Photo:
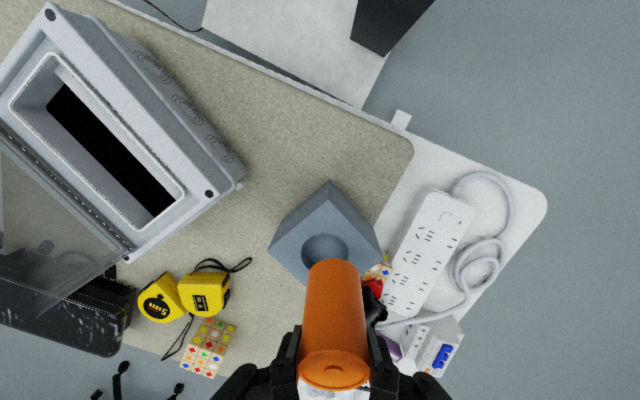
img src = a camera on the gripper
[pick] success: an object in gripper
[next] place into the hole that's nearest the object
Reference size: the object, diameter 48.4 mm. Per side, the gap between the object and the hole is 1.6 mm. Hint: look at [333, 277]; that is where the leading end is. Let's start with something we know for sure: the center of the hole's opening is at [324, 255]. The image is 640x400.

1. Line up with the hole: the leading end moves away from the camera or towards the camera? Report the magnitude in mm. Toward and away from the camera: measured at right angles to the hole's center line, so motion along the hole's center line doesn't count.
away, 0.2 mm
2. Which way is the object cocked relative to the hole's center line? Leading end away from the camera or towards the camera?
towards
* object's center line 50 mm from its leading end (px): [333, 327]
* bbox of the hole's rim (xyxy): [300, 233, 348, 275]
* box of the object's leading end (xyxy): [308, 257, 359, 295]
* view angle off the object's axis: 47°
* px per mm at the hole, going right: 0.9
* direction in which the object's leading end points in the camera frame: [0.05, -0.48, 0.88]
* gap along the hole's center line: 37.9 mm
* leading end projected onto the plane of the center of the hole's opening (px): [333, 255]
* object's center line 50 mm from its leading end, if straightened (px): [334, 320]
